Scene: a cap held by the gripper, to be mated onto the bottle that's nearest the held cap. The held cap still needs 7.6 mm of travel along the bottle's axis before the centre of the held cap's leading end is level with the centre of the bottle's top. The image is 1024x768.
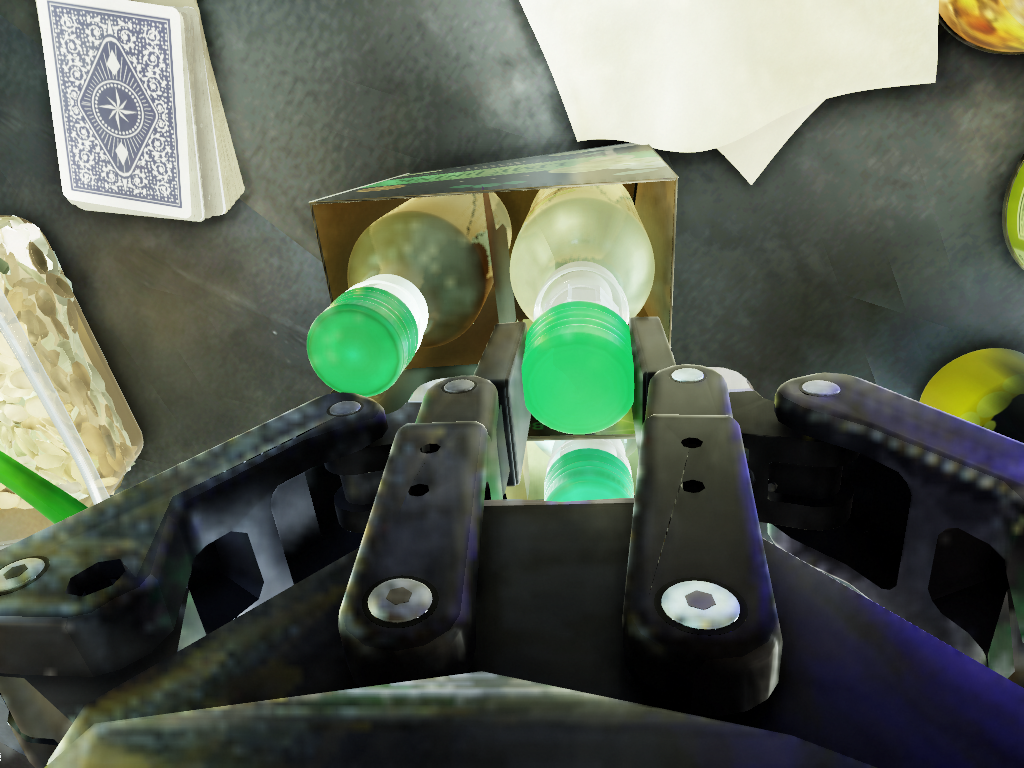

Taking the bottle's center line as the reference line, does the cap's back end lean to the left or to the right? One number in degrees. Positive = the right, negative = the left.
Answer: -1
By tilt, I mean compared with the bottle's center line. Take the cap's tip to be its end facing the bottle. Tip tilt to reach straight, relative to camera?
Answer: 8° away from the camera.
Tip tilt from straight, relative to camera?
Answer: 8° toward the camera.
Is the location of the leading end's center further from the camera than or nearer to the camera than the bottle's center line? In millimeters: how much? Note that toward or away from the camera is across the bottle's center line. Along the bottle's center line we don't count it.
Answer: 0.2 mm nearer
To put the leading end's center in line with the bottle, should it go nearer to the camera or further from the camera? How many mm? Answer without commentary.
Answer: 0.2 mm further
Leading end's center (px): (579, 348)
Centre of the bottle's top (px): (580, 337)
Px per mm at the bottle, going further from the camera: 3.9
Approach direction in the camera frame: [0.10, -0.40, 0.91]
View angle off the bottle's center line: 20°
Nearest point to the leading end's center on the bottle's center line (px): (580, 349)
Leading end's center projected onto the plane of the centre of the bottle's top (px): (579, 336)
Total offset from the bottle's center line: 0.3 mm
